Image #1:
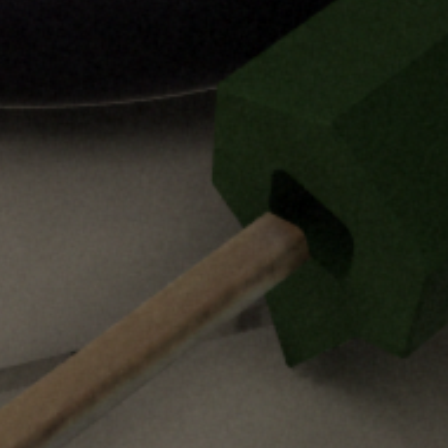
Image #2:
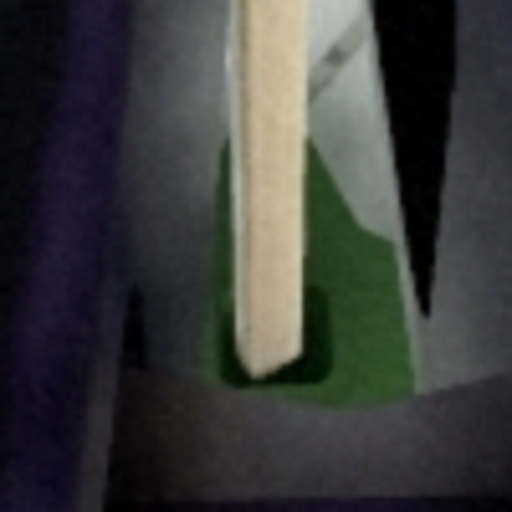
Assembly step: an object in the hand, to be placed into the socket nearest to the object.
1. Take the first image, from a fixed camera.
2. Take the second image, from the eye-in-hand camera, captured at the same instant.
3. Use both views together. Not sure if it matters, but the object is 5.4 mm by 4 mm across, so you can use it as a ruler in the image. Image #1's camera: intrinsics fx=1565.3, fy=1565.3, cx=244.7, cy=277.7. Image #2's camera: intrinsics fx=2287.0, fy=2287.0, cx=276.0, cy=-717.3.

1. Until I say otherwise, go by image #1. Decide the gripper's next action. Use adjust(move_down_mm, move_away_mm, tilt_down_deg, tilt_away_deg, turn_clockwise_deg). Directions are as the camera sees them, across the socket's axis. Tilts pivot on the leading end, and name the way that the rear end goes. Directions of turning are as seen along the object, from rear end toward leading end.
adjust(0.5, 3.0, 1, 2, 26)
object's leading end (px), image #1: (287, 236)
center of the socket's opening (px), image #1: (310, 225)
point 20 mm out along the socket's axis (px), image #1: (148, 351)
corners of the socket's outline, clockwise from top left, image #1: (273, 160), (357, 235), (346, 288), (267, 216)
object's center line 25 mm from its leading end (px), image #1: (73, 396)
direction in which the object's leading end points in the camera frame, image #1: [0.73, -0.55, 0.41]
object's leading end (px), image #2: (268, 347)
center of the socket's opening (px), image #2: (274, 335)
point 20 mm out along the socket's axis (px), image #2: (274, 225)
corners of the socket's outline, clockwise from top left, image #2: (215, 288), (329, 284), (335, 383), (217, 388)
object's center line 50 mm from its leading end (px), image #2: (268, 58)
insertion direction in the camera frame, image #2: [0.00, 0.77, 0.63]
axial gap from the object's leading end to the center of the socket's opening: 4 mm
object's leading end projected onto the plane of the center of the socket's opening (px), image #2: (268, 368)
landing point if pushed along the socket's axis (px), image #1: (318, 212)
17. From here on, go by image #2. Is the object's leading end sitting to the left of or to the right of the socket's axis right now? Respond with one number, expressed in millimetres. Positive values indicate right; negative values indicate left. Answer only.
-1
